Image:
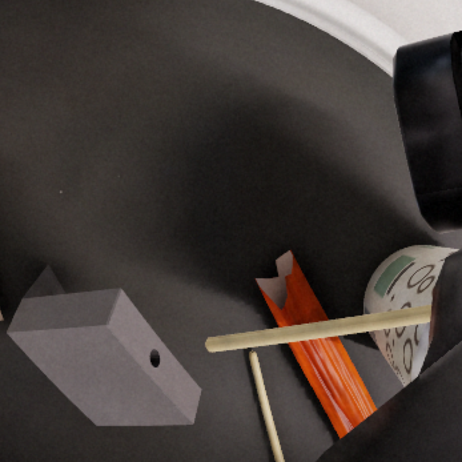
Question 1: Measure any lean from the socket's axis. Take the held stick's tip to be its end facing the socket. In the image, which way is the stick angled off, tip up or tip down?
Tip down
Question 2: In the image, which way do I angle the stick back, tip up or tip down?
Tip up
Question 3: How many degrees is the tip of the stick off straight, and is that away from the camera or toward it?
10°, away from the camera
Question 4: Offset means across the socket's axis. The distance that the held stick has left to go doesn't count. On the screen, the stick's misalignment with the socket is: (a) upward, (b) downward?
(a) upward
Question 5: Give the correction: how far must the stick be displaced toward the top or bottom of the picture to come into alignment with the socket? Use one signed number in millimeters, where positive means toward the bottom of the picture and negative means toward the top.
+3 mm
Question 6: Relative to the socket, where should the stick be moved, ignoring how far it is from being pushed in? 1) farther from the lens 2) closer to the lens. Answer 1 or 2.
2
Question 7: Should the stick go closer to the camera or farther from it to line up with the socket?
Closer
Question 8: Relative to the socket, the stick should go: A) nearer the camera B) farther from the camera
A
